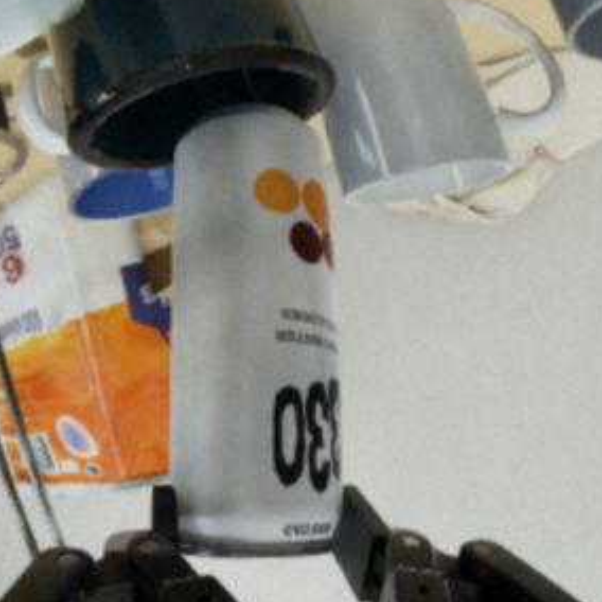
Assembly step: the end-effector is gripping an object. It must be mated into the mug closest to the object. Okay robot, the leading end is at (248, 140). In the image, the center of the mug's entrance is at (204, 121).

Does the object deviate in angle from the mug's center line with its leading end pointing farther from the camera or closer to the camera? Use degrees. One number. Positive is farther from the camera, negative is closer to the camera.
20
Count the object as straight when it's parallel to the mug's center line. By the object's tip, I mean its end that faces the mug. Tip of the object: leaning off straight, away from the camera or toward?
Away
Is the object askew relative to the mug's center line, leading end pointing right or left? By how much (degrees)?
right, 11°
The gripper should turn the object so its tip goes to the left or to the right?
So the tip goes to the left.
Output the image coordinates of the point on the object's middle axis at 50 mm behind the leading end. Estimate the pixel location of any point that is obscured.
(255, 256)
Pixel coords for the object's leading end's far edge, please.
(252, 173)
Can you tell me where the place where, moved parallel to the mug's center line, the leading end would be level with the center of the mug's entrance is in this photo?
(239, 112)
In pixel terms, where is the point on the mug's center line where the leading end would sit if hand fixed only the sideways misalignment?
(212, 149)
